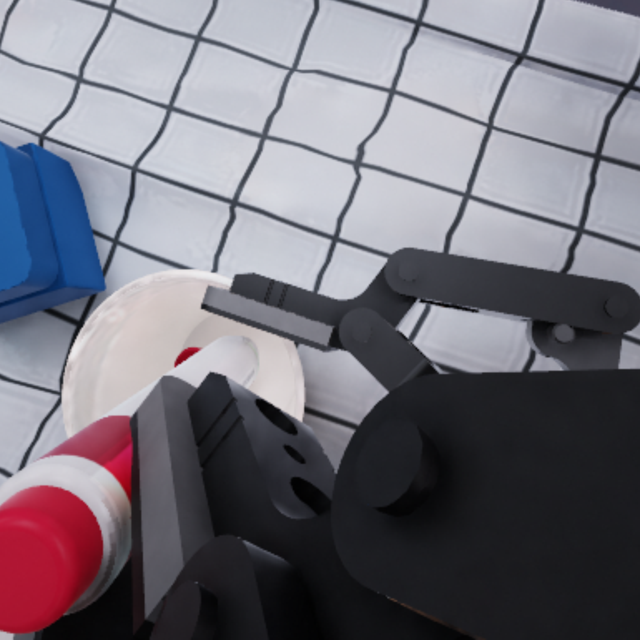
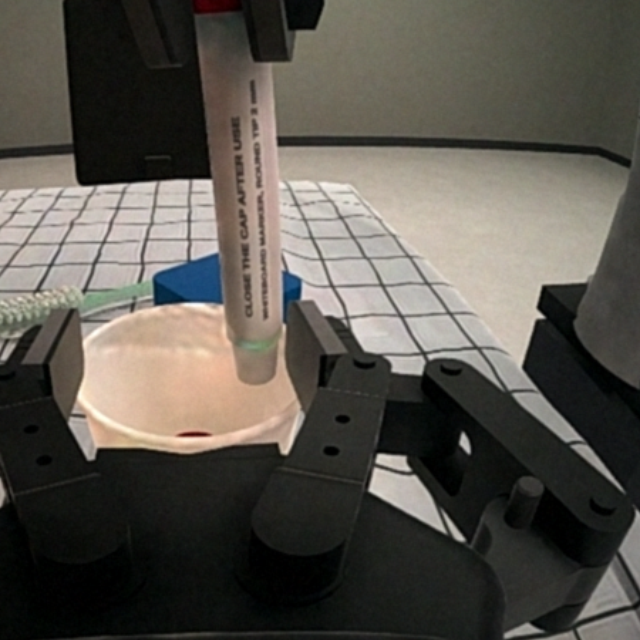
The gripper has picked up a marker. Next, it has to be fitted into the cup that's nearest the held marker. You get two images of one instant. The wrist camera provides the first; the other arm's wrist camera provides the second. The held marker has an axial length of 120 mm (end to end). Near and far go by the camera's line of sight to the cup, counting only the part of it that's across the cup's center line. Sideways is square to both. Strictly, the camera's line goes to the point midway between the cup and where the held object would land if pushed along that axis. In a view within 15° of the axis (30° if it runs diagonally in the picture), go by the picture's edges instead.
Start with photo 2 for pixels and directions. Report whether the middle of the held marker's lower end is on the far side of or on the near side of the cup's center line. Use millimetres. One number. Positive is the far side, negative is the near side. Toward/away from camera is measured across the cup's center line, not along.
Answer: -13.0

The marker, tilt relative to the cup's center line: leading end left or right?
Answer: right

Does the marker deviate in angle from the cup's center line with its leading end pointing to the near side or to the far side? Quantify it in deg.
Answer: 4.0° to the far side

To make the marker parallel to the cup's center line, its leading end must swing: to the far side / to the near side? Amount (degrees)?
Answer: 4.0° to the near side

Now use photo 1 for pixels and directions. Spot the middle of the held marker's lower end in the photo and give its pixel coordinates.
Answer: (240, 354)

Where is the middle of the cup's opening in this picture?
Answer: (179, 393)

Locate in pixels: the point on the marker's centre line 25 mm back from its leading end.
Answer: (223, 371)

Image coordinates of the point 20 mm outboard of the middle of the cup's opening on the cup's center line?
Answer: (156, 403)

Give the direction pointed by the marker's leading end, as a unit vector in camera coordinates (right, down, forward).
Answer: [0.06, 0.03, 1.00]

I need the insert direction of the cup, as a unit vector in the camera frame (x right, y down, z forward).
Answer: [0.10, 0.12, 0.99]

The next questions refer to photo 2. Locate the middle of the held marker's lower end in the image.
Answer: (256, 372)

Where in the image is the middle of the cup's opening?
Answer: (191, 360)

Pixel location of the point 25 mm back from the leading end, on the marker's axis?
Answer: (252, 296)

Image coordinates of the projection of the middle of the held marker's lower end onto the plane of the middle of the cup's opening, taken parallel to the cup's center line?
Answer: (255, 386)

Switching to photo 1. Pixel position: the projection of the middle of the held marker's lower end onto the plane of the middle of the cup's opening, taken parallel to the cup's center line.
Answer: (243, 353)
